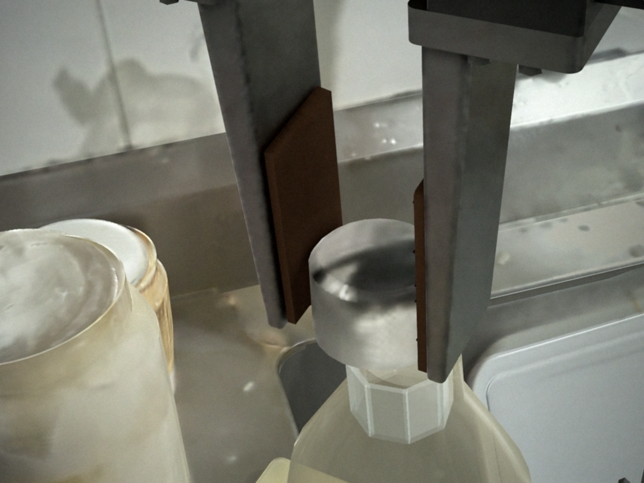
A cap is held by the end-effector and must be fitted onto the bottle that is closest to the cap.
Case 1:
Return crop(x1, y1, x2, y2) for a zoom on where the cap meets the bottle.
crop(240, 180, 530, 470)
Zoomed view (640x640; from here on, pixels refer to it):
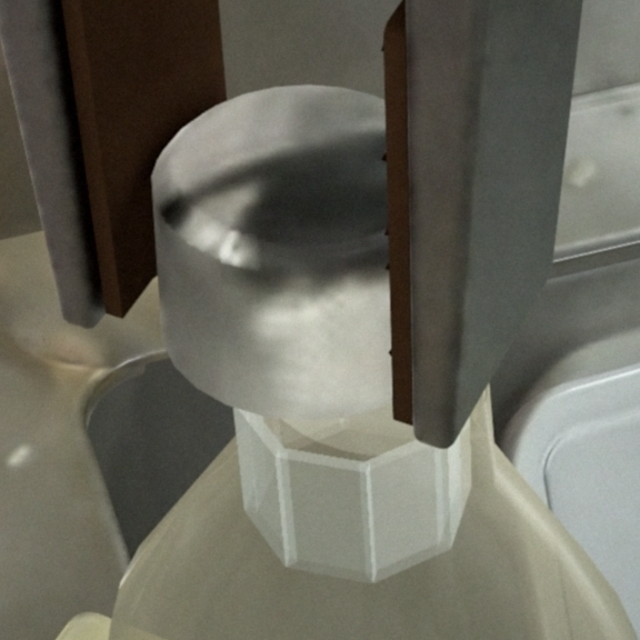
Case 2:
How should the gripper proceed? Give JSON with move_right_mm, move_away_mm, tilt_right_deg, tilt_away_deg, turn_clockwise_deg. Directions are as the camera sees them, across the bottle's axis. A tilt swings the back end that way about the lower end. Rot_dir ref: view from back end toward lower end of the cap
{"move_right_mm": 4.1, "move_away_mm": 0.3, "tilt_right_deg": -2, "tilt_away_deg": -1, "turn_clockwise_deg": 0}
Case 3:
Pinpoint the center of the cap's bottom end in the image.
(306, 319)
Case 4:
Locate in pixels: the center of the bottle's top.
(351, 388)
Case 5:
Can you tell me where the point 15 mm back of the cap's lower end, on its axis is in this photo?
(305, 202)
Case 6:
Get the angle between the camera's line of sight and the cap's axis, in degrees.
50
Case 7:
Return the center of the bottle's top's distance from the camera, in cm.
23.6 cm
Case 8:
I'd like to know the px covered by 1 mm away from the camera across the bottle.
6.6
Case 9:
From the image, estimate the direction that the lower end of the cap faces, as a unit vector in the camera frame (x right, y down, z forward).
[0.04, 0.81, 0.58]
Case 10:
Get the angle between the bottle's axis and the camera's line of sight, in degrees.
47
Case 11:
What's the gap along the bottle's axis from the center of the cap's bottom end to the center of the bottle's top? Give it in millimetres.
10.1 mm
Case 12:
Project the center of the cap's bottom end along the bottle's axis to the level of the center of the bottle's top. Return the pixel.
(311, 392)
